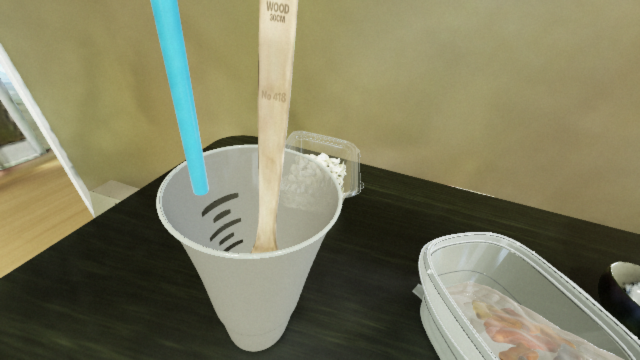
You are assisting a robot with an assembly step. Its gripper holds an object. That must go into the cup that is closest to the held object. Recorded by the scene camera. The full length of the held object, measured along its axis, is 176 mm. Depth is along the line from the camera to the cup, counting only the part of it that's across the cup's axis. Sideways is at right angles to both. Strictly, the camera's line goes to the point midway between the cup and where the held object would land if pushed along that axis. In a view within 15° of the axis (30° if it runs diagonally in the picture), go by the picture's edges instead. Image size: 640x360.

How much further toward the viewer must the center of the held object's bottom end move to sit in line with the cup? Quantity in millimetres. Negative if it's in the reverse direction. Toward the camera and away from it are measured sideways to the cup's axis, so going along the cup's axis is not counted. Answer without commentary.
-4.8
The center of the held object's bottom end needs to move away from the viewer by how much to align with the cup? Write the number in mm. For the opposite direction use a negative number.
4.8
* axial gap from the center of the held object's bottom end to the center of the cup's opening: 1.8 mm
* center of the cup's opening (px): [258, 183]
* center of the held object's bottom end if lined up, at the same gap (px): [258, 181]
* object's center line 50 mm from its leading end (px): [181, 90]
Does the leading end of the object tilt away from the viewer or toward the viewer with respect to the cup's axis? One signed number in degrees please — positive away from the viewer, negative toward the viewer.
1
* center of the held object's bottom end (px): [201, 191]
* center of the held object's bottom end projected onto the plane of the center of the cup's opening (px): [202, 194]
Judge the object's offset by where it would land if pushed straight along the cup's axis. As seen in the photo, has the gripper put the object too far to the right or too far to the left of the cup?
It has put it too far to the left.
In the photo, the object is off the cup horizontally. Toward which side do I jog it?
The right side
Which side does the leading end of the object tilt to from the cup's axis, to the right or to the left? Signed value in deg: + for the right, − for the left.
0
